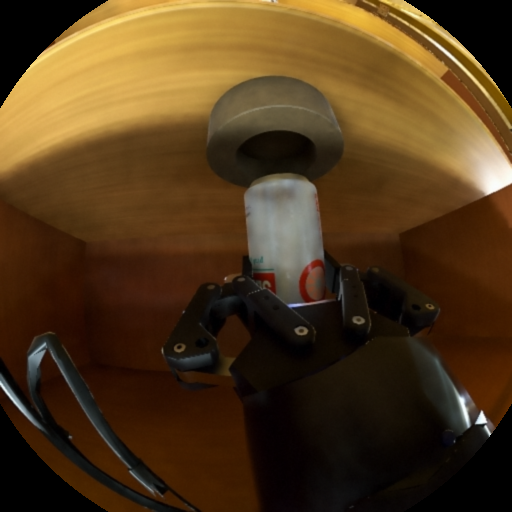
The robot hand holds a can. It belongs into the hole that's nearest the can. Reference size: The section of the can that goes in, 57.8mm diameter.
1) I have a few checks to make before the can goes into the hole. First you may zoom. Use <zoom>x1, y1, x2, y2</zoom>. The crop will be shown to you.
<zoom>120, 130, 400, 410</zoom>
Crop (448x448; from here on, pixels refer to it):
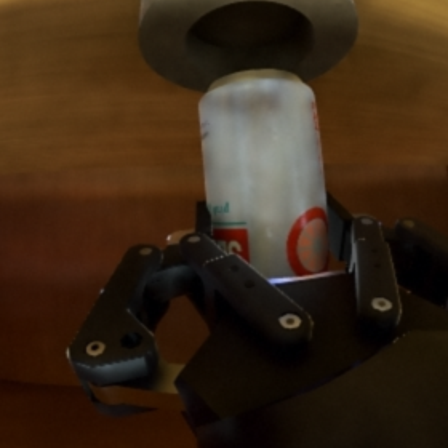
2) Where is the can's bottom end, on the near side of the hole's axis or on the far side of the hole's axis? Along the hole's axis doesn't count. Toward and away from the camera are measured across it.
Far side
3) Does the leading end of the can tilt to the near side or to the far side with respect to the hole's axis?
Near side
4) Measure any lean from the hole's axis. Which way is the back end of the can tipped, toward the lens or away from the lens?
Away from the lens
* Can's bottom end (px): (254, 85)
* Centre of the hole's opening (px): (250, 45)
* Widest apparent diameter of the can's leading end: 93 px
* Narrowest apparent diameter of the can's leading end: 30 px
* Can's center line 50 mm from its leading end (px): (264, 184)
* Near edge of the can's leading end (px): (252, 68)
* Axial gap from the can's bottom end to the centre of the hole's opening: 9.9 mm
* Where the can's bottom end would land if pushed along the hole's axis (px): (252, 69)
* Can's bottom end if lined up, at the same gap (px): (252, 62)
